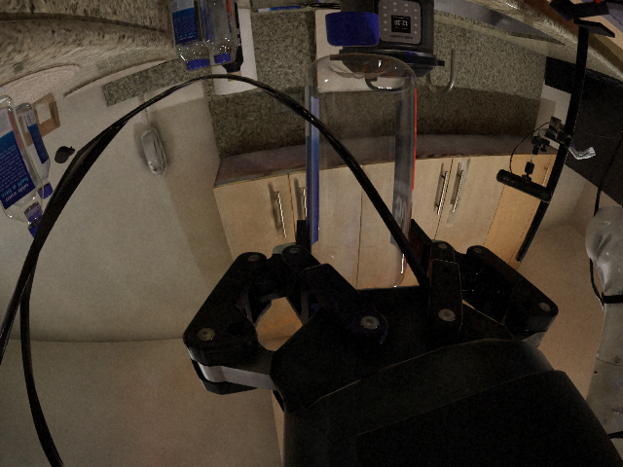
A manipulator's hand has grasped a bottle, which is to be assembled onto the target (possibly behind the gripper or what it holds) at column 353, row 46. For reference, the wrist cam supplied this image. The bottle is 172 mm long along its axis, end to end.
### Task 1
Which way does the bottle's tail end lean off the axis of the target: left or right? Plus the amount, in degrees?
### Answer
0°
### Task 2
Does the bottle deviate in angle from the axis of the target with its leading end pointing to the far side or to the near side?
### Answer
Far side
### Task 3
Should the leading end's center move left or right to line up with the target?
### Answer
Left
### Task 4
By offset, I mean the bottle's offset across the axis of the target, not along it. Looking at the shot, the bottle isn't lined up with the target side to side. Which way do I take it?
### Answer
Left
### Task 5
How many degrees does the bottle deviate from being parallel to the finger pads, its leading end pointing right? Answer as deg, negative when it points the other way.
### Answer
0
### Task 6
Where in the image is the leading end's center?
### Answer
(359, 64)
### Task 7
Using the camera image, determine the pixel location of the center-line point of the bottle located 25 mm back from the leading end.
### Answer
(359, 104)
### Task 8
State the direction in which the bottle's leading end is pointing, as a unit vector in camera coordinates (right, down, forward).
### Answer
[-0.01, -0.95, -0.32]
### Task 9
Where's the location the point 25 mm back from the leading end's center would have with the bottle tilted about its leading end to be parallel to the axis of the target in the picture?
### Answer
(359, 104)
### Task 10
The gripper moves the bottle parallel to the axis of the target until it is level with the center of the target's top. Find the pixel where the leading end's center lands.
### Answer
(358, 46)
